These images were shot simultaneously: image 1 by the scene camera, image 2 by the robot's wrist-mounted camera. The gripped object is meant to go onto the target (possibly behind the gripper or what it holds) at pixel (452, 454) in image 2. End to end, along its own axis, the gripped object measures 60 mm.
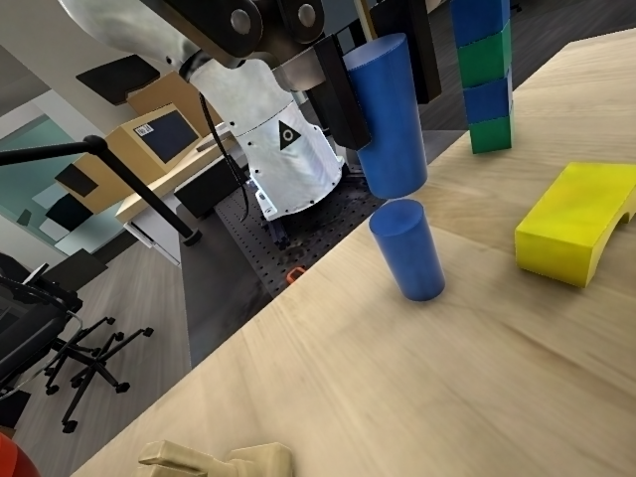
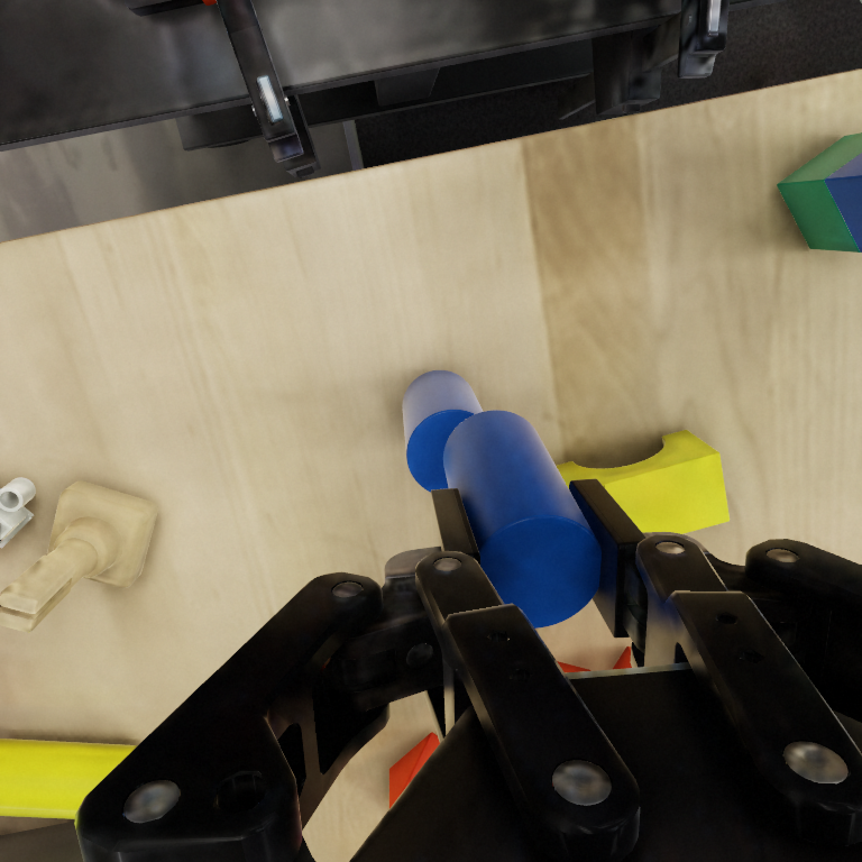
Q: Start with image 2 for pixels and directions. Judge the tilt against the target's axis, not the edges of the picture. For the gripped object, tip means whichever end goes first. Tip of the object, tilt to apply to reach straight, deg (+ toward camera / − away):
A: -7°
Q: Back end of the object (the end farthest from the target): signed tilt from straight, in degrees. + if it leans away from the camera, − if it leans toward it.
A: 7°
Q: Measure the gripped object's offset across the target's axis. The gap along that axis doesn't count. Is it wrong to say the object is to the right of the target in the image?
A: No
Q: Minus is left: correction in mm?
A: -11.3 mm
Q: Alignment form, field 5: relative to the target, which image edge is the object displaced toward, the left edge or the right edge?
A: Right edge
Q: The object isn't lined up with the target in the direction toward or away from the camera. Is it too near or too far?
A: Too near
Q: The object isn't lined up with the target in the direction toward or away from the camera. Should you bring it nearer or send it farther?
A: Farther
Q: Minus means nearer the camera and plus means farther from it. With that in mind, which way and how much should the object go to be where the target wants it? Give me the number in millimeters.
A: +0.9 mm
